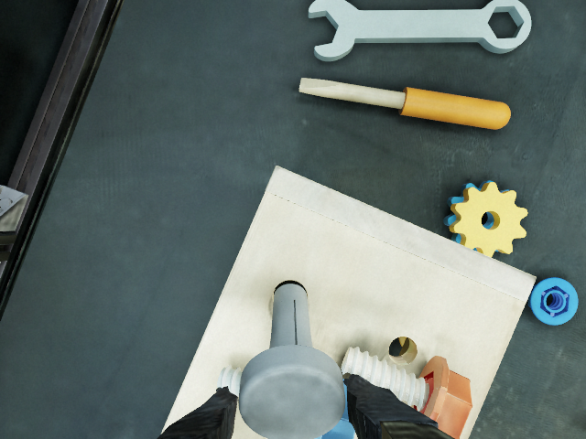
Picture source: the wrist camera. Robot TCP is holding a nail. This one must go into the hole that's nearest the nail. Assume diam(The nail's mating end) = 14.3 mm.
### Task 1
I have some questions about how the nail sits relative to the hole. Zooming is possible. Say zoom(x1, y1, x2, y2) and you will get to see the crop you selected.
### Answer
zoom(190, 250, 370, 430)
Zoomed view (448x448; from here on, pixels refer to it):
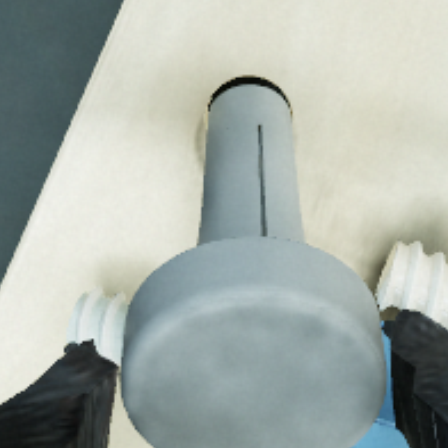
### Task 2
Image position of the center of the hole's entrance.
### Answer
[249, 119]
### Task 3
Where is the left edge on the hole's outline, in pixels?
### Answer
[205, 119]
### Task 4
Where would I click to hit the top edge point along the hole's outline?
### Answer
[249, 75]
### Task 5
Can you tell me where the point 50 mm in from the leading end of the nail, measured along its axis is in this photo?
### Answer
[253, 362]
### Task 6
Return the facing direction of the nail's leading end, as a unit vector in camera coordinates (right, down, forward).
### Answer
[-0.02, -0.44, 0.90]
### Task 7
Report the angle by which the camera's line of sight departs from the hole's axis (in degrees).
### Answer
11°
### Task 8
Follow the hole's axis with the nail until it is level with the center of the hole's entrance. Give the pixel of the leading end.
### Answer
[249, 109]
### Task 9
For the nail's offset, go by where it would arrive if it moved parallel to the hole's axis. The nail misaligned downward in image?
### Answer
No
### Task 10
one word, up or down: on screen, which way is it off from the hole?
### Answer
up
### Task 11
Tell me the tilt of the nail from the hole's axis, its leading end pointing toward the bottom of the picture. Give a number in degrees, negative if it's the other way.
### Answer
-26
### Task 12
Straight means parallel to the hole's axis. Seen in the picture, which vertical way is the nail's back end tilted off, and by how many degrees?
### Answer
Down, 26°
